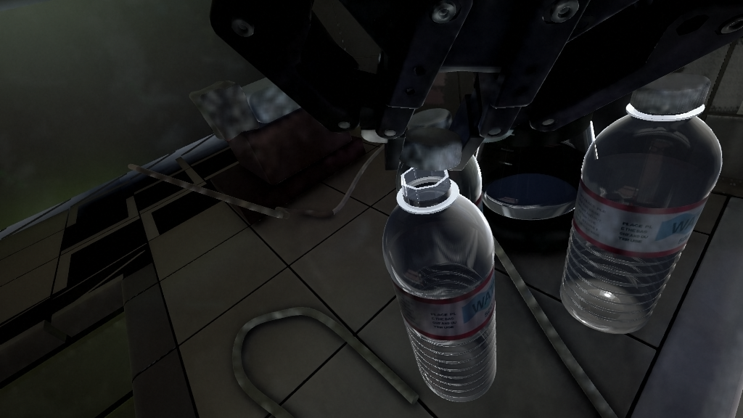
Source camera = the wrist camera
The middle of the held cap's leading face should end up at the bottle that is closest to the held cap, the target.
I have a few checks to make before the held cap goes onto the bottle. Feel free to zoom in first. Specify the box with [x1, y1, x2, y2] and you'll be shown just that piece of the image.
[350, 120, 470, 240]
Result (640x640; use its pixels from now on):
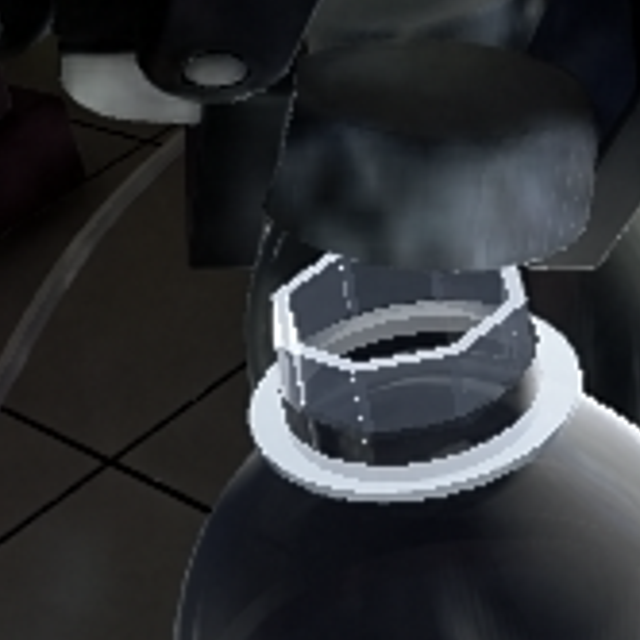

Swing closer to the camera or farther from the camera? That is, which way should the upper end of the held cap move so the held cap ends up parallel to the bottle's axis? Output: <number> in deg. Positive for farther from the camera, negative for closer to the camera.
-5

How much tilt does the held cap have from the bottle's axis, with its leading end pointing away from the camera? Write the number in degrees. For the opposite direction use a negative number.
-5

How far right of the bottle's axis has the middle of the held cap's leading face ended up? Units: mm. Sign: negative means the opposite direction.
4

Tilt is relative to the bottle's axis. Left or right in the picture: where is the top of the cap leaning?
Right

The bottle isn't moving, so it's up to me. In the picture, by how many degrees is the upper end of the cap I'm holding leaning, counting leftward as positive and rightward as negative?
-14°

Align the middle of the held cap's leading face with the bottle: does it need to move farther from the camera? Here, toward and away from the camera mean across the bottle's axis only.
no

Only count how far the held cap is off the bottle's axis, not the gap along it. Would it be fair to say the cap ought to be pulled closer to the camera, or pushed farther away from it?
pulled

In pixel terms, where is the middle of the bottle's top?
(394, 296)

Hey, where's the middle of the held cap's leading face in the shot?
(420, 204)

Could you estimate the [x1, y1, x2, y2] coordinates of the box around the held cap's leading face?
[259, 144, 587, 274]

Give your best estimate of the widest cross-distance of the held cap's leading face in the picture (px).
329

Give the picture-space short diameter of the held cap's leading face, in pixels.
128

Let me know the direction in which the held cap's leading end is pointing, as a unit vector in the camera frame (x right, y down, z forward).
[0.00, 0.84, 0.54]

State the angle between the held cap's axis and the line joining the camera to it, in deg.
67

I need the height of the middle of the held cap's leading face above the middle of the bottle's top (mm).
7

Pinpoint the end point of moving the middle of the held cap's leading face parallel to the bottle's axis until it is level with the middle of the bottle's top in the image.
(430, 270)

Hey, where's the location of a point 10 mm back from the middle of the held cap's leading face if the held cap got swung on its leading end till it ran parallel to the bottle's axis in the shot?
(405, 105)

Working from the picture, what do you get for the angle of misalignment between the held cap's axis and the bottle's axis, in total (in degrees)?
15
